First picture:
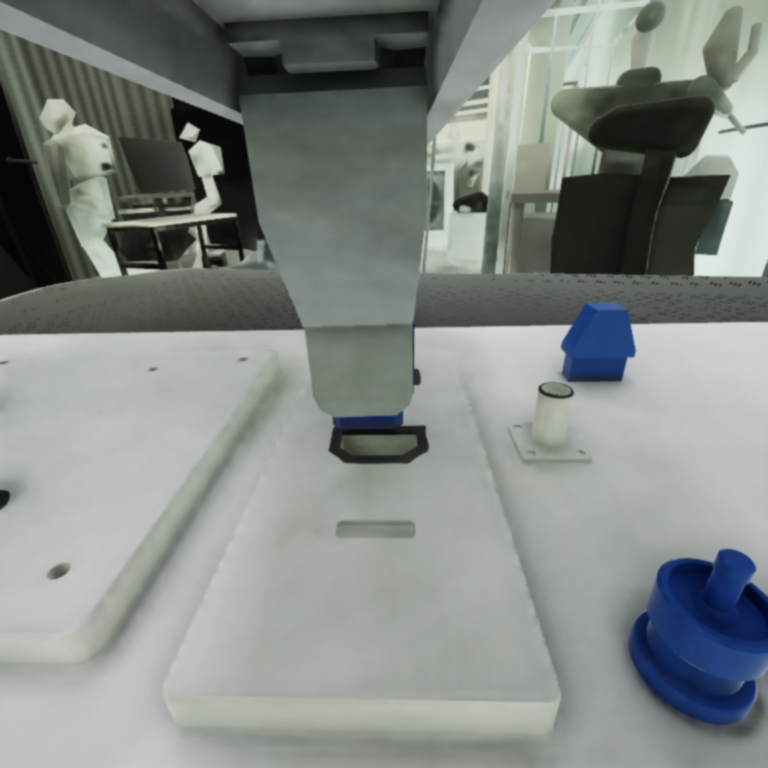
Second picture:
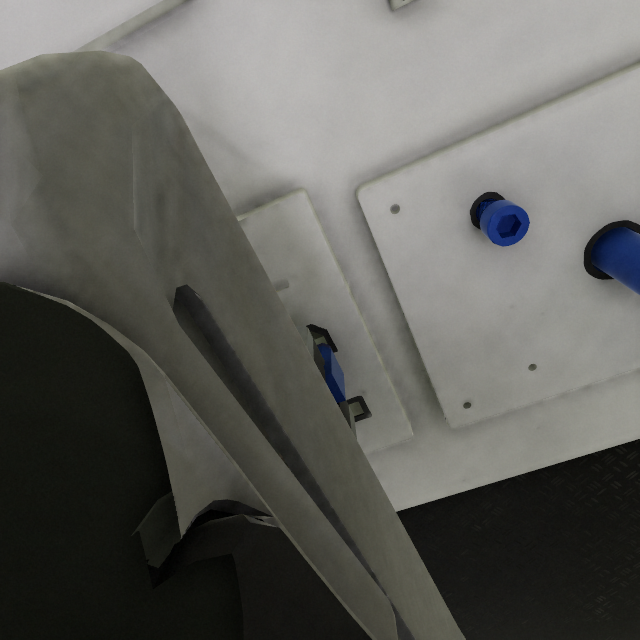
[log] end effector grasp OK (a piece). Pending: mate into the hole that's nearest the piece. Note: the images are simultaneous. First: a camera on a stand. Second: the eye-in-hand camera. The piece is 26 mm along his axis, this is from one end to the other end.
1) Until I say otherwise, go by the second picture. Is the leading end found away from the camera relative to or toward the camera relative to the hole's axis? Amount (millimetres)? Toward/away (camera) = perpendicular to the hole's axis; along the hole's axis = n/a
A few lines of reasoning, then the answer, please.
The second picture: leading end at (311, 356), hole at (303, 346)
The first picture: leading end at (368, 420), hole at (378, 443)
Let g be the gap along the axis, d the offset away from the second picture's camera, and s the offset to the right in the second picture
s ≈ 3.6 mm
In the second picture it looks 3.7 mm out along the axis: 0.51 g + 0.86 d - 0.02 s = 3.7
In the first picture it looks 5.5 mm out along the axis: 0.83 g + 0.48 d + 0.29 s = 5.5
Solving: g = 4.3 mm, d = 1.8 mm
Final answer: away, 1.8 mm
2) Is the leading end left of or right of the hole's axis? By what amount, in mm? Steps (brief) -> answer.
Leading end at (311, 356), hole at (303, 346)
Gap along the axis ≈ 4.4 mm
Pushed straight in, it lands at (312, 350)
Its miss has a component of 9.1 px right
Scale that way ≈ 2.54 px/mm
Offset = 9.1 / 2.54 = 3.6 mm
Final answer: right, 3.6 mm
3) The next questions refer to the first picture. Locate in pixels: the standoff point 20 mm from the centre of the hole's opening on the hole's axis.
(375, 366)
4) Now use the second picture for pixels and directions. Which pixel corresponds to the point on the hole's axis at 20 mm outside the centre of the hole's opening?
(301, 375)
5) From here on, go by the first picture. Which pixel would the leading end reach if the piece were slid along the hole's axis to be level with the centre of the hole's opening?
(369, 435)
